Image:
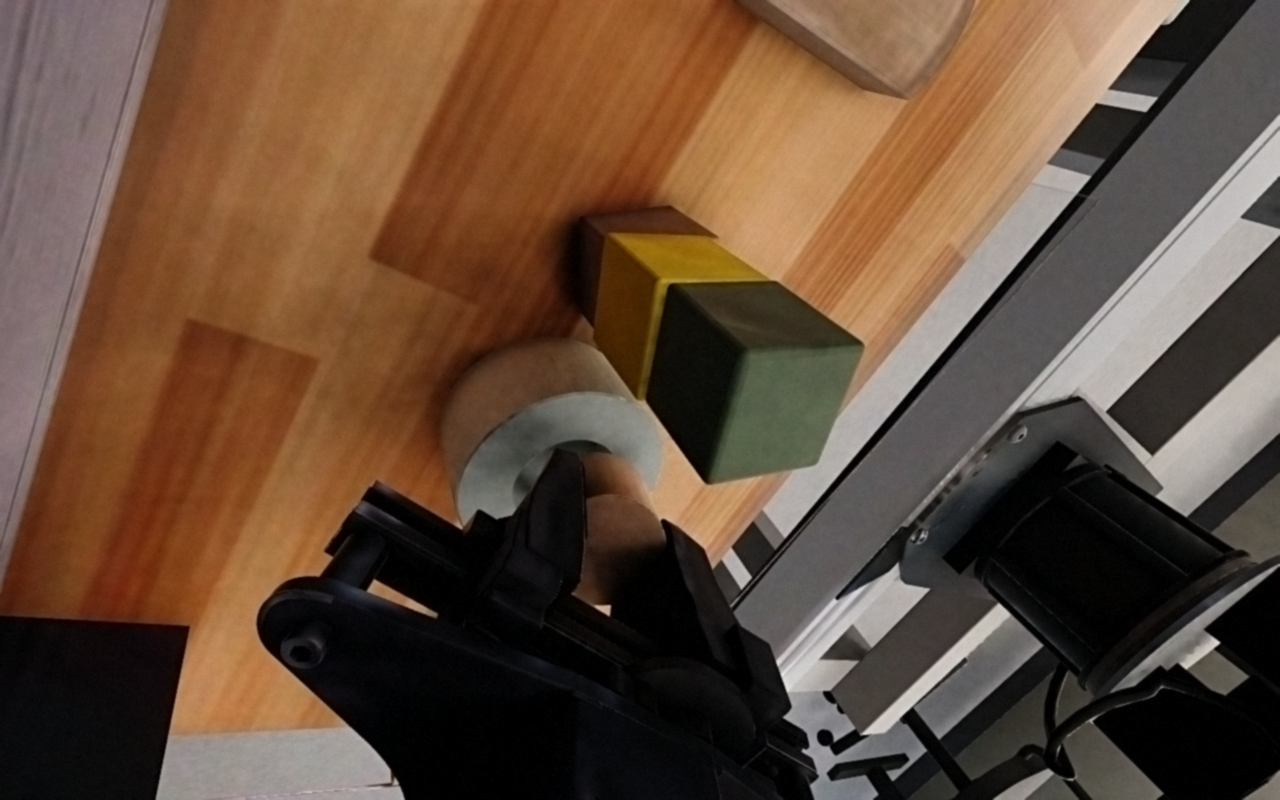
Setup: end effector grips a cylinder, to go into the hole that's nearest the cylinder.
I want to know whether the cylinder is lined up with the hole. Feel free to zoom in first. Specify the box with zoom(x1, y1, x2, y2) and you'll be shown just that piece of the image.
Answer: zoom(470, 400, 700, 630)
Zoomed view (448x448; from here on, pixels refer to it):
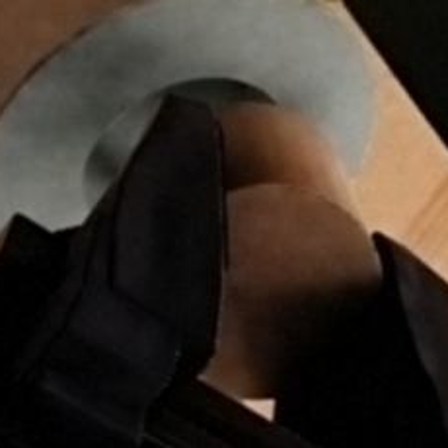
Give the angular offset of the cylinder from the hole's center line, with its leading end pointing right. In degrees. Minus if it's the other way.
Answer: +8
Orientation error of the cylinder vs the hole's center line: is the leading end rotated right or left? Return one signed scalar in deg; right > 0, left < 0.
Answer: +8
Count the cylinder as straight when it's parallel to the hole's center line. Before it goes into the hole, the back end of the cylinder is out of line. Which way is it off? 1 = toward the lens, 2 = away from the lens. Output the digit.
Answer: 1
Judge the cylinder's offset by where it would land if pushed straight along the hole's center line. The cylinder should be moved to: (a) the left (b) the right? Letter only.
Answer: a
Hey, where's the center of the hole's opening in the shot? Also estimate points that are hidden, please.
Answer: (188, 163)
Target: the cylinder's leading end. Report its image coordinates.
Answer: (246, 196)
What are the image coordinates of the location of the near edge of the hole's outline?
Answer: (152, 92)
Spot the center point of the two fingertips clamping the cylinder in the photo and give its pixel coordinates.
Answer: (269, 234)
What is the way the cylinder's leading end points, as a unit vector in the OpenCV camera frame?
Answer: [-0.14, -0.25, 0.96]
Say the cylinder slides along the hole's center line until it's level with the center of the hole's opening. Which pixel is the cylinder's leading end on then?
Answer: (223, 151)
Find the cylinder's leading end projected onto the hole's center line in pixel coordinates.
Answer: (209, 208)
